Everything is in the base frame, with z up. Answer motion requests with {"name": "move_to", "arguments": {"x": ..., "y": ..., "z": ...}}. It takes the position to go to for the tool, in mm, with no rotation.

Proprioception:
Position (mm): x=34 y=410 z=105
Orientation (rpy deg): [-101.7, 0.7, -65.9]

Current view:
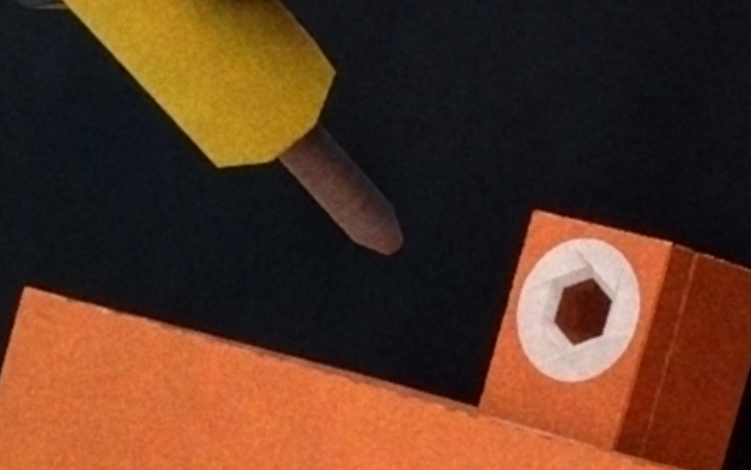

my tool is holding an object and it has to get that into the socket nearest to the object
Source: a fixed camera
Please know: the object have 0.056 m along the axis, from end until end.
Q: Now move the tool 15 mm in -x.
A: {"name": "move_to", "arguments": {"x": 19, "y": 410, "z": 105}}
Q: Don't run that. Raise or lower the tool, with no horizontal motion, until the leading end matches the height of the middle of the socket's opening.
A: {"name": "move_to", "arguments": {"x": 34, "y": 410, "z": 74}}
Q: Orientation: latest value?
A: [-101.7, 0.7, -65.9]
